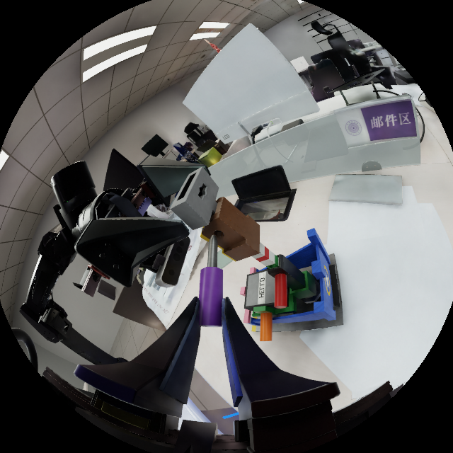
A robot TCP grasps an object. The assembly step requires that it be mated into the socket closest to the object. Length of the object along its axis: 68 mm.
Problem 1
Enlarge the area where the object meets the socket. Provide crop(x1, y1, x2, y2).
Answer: crop(160, 190, 260, 290)
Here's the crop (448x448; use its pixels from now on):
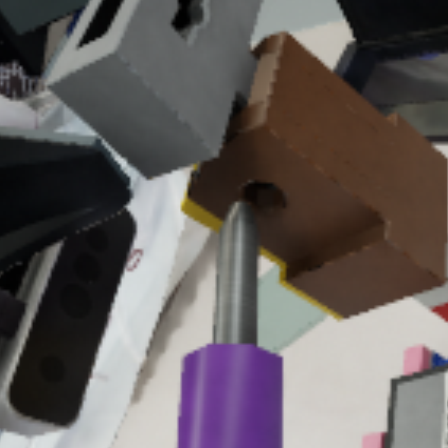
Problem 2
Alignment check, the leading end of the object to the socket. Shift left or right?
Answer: Right
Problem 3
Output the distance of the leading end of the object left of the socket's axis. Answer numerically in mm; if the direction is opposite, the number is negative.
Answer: 3
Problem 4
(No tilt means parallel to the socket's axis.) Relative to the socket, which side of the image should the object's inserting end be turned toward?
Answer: Right
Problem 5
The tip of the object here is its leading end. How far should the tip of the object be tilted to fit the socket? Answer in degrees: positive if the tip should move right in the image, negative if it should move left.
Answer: +8°
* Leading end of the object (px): (240, 206)
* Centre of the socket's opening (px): (262, 197)
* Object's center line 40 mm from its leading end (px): (231, 423)
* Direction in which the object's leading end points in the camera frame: [-0.01, -0.78, 0.63]
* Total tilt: 8 degrees
